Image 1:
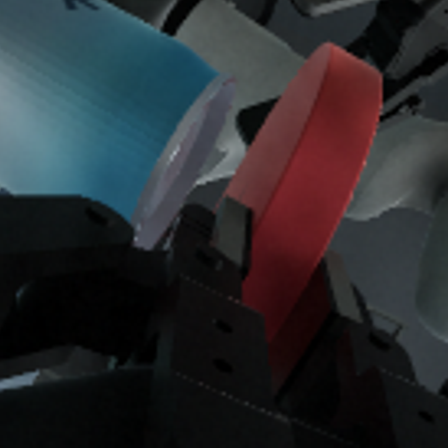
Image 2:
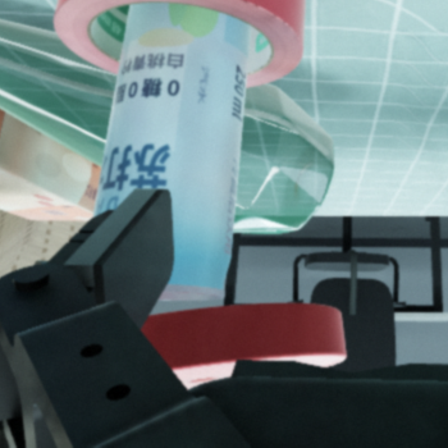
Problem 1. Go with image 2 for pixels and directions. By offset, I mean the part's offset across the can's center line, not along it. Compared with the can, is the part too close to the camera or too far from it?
Too close
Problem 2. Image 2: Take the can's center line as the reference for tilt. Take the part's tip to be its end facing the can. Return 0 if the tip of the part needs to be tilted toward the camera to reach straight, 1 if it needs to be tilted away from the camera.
0
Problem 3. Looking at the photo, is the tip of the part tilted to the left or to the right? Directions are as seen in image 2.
To the left.
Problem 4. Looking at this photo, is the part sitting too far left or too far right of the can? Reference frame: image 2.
It's sitting too far right.
